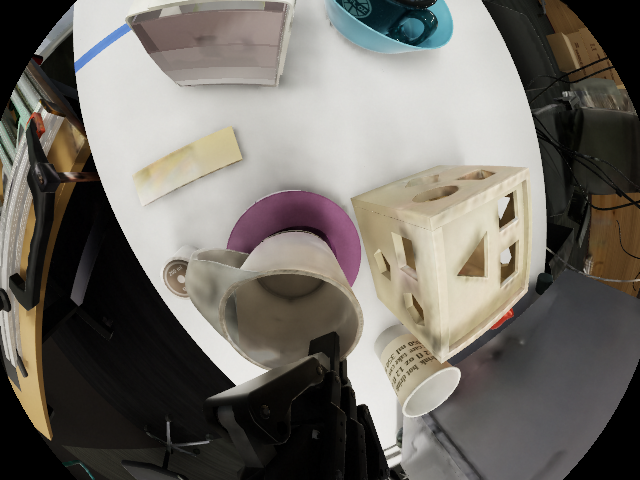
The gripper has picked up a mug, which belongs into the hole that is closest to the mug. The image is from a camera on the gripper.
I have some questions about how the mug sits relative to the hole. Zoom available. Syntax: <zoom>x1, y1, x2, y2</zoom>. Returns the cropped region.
<zoom>190, 170, 380, 360</zoom>
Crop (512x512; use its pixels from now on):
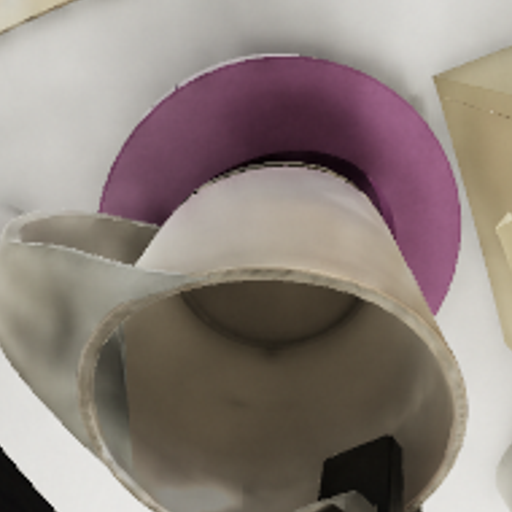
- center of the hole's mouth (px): (285, 247)
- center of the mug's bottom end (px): (273, 258)
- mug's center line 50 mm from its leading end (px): (273, 318)
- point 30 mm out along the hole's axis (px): (297, 276)
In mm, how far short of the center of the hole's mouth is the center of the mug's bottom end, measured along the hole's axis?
Unclear from this far: probably 3 to 28 mm. A closer look would settle it.
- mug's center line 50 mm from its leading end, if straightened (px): (293, 316)
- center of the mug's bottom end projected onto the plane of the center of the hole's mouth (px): (269, 248)
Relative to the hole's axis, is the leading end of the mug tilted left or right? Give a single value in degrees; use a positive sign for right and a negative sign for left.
6
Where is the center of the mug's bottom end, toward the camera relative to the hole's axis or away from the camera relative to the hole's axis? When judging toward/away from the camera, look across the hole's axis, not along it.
toward
